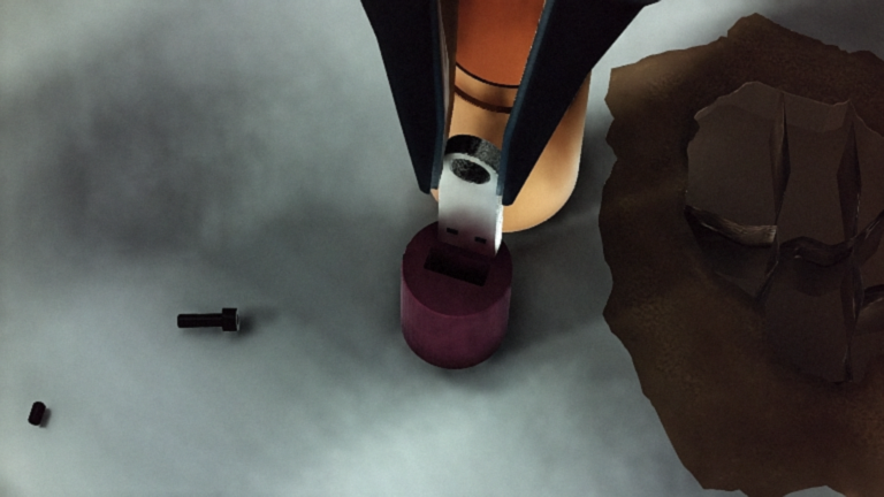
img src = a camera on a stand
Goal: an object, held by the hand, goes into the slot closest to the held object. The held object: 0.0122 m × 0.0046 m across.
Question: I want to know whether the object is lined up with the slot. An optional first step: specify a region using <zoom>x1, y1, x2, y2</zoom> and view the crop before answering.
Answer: <zoom>370, 130, 570, 330</zoom>
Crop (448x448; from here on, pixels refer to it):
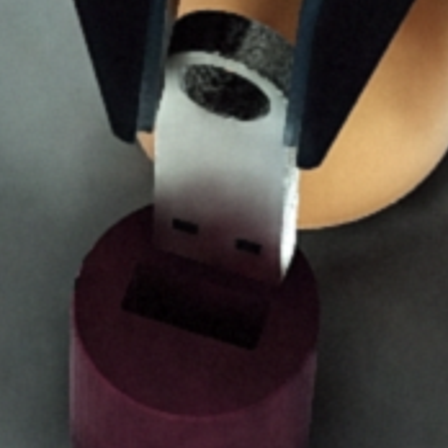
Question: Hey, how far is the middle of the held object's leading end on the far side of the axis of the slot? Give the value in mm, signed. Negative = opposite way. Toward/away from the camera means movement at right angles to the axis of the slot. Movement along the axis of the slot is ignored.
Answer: +5
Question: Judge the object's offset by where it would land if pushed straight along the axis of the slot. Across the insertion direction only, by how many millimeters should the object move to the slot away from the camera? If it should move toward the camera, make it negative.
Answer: -5 mm
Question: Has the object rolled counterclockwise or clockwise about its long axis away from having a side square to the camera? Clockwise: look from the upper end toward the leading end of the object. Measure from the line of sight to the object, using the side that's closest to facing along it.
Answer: Clockwise
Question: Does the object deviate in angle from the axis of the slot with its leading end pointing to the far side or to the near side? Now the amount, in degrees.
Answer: Near side, 1.1°
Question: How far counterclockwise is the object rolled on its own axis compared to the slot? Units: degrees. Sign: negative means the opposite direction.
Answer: -0.5
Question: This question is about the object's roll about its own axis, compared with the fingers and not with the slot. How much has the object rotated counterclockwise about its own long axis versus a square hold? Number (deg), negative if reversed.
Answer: -9.2
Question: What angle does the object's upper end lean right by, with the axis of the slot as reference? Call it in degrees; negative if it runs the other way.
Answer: -0.5
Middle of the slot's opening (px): (196, 305)
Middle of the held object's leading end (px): (223, 247)
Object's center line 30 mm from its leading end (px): (231, 87)
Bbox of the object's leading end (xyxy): [151, 206, 295, 288]
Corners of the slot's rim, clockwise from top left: (138, 259), (273, 302), (254, 351), (119, 309)
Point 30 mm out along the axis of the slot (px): (205, 154)
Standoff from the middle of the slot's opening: 2 mm
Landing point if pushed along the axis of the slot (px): (222, 255)
